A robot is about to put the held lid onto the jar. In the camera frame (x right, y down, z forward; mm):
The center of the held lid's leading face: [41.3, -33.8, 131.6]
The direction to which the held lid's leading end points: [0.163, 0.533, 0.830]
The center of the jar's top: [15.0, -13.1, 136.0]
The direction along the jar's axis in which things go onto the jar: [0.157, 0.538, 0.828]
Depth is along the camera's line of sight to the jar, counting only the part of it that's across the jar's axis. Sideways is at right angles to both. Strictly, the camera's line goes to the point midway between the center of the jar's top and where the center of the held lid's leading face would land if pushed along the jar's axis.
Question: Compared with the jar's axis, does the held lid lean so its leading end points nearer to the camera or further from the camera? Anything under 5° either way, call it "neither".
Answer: neither

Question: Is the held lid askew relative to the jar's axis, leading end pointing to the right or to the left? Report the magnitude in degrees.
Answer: Right, 0.3°

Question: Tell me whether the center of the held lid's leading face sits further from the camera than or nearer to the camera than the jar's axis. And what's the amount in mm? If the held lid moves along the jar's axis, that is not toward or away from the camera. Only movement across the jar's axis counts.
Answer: Further, 18.5 mm

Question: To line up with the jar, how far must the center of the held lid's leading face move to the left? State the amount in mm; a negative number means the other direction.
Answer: 26.1
